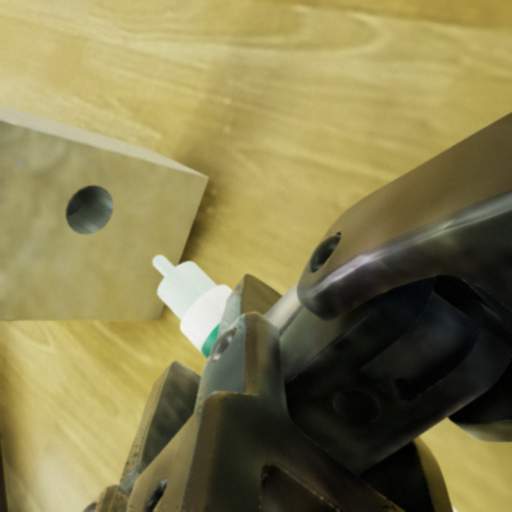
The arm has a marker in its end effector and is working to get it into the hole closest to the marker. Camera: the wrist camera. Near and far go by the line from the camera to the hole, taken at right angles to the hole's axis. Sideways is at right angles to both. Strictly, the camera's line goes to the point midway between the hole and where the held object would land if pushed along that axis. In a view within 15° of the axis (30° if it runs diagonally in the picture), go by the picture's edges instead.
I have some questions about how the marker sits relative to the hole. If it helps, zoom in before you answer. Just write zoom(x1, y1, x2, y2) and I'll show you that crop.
zoom(70, 160, 290, 380)
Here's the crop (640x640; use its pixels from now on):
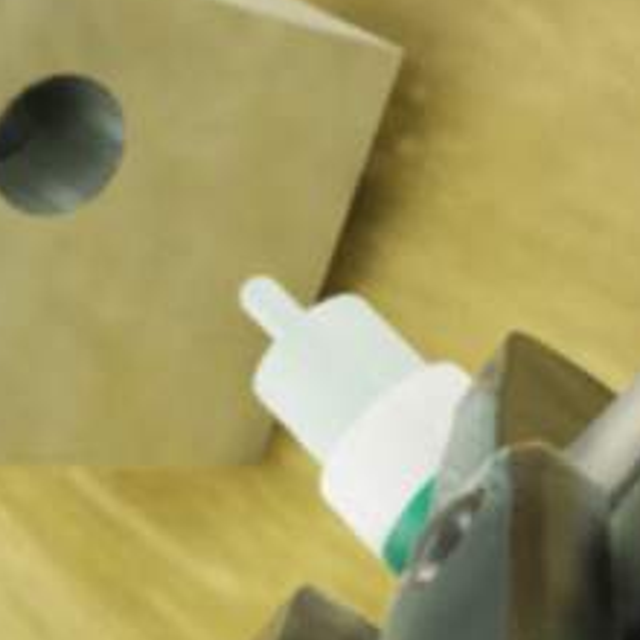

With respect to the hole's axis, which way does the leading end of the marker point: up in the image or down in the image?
up

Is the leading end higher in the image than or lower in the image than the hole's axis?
lower

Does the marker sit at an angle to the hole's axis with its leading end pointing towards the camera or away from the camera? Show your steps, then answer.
If it were straight, the marker would be seen about 43° from end-on
It's seen about 62° from end-on
Its back end leans 62 - 43 = 19° away from the camera, so its leading end points towards the camera
Final answer: towards

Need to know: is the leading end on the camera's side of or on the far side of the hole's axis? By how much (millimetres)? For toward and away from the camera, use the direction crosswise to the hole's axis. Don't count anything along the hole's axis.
2.1 mm to the far side

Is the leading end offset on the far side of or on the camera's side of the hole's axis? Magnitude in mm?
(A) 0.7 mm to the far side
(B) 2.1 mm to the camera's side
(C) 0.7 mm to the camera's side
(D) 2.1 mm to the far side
D
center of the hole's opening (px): (59, 146)
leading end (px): (248, 283)
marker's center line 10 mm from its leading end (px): (327, 365)
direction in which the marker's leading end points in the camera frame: [-0.68, -0.64, 0.35]
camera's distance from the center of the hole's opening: 15.1 cm
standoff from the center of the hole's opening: 28.1 mm
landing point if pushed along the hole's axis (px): (71, 163)
